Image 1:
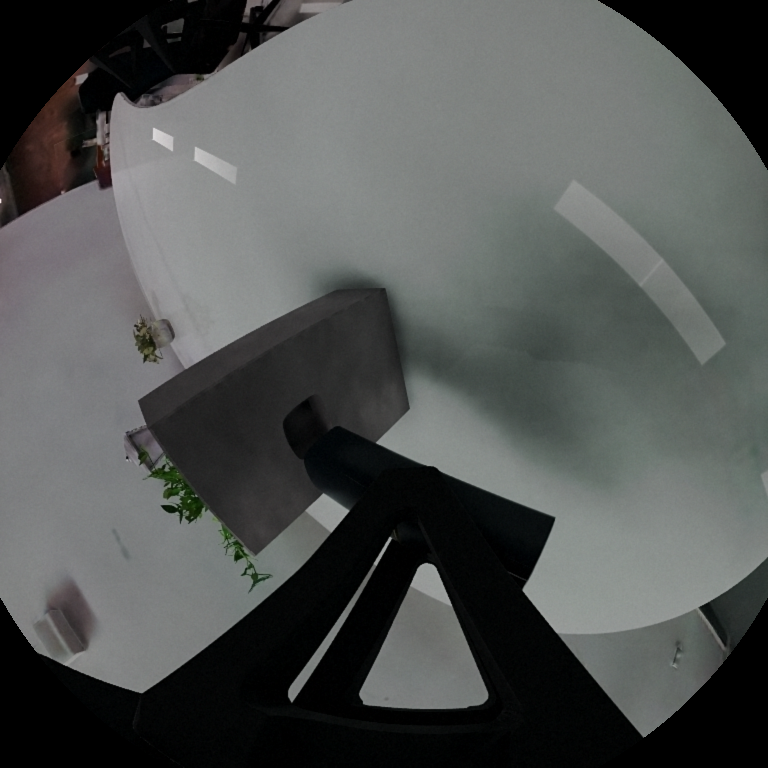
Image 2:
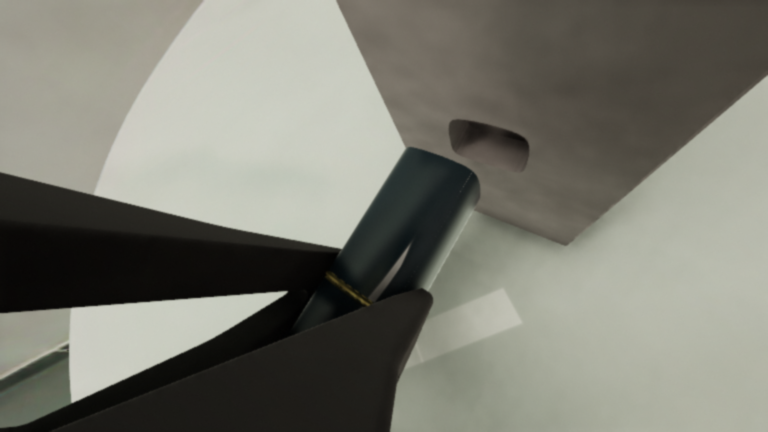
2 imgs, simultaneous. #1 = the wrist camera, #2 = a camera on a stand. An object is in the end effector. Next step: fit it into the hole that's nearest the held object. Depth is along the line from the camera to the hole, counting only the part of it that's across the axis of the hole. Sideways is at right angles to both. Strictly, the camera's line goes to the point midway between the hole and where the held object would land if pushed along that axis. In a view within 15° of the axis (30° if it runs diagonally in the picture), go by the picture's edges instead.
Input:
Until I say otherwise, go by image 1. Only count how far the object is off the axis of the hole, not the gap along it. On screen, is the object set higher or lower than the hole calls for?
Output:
lower
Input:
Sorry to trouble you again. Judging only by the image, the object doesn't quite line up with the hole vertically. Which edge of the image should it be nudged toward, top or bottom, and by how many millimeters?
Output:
Top, 7 mm
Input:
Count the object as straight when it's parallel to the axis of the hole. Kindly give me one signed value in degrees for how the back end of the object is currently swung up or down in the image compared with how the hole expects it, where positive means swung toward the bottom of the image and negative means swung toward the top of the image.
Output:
+2.3°
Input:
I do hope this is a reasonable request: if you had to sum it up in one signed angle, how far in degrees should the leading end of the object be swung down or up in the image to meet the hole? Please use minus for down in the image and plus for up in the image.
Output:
-2.3°
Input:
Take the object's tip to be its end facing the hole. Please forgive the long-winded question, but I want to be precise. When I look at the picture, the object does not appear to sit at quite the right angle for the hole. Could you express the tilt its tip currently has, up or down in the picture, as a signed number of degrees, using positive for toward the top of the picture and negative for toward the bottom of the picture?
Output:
+2.3°
